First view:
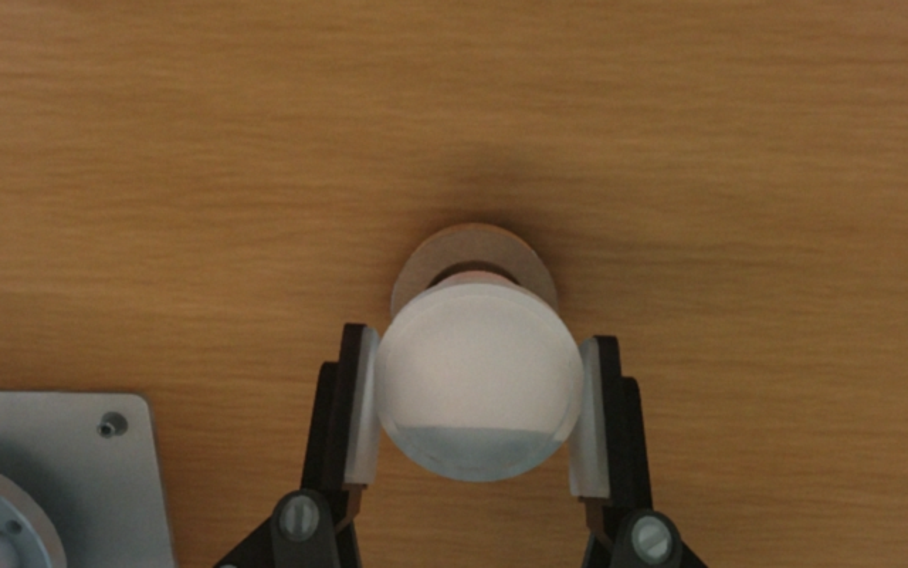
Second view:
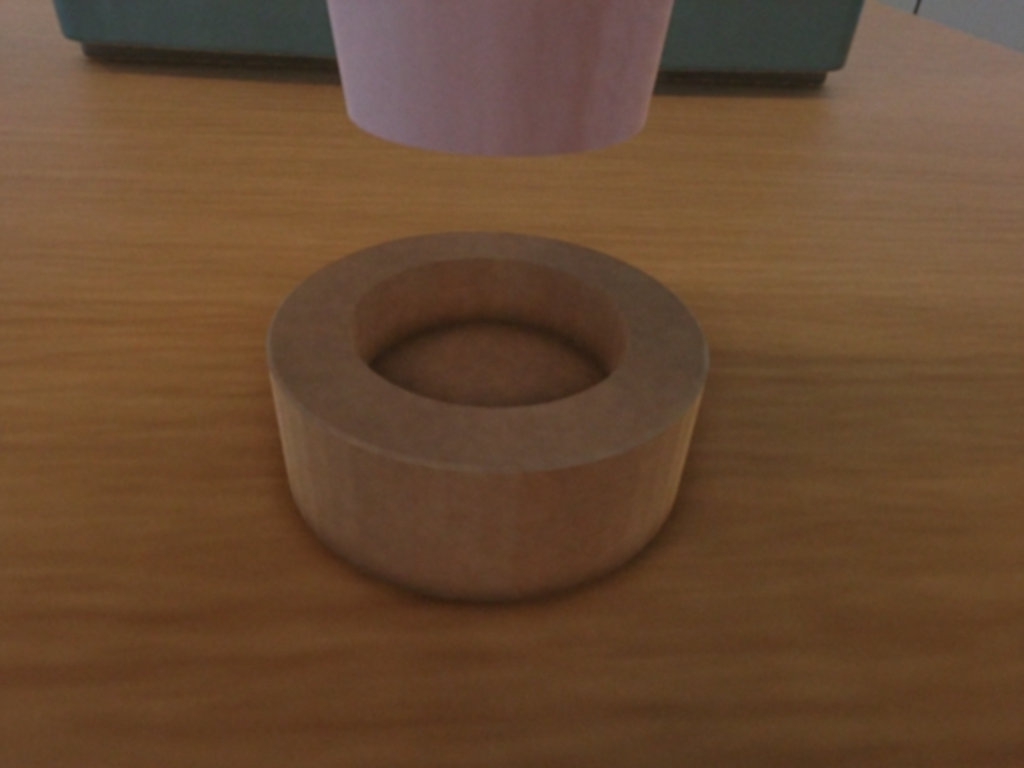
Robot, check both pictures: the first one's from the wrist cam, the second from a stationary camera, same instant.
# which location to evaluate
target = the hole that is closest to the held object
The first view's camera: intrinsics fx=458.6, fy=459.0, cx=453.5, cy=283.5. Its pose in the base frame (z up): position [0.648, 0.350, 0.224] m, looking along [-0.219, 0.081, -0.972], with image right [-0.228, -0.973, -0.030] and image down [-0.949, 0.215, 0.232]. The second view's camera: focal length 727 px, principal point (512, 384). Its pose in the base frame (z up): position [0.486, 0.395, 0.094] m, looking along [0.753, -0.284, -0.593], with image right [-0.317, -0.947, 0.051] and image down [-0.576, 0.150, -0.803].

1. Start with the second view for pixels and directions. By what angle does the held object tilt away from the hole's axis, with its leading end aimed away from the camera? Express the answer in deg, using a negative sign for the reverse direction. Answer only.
-1
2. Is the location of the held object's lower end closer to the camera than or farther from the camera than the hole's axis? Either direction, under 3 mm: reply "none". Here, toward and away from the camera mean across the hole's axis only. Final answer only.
Farther
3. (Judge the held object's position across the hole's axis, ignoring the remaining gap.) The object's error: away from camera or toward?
Away from the camera.
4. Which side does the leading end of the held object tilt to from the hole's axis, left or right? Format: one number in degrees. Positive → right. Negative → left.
1
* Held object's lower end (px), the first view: (475, 329)
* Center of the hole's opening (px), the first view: (474, 313)
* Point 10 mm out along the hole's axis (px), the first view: (474, 320)
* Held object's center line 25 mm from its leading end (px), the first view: (476, 353)
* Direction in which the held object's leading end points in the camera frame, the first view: [0.04, -0.21, 0.98]
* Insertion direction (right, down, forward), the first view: [0.03, -0.23, 0.97]
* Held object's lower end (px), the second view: (497, 109)
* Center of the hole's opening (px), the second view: (490, 321)
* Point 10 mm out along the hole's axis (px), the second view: (492, 269)
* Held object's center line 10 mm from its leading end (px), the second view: (499, 36)
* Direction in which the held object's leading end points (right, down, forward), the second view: [-0.04, 0.82, 0.57]
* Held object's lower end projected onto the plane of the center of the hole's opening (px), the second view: (489, 308)
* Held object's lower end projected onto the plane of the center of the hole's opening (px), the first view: (474, 304)
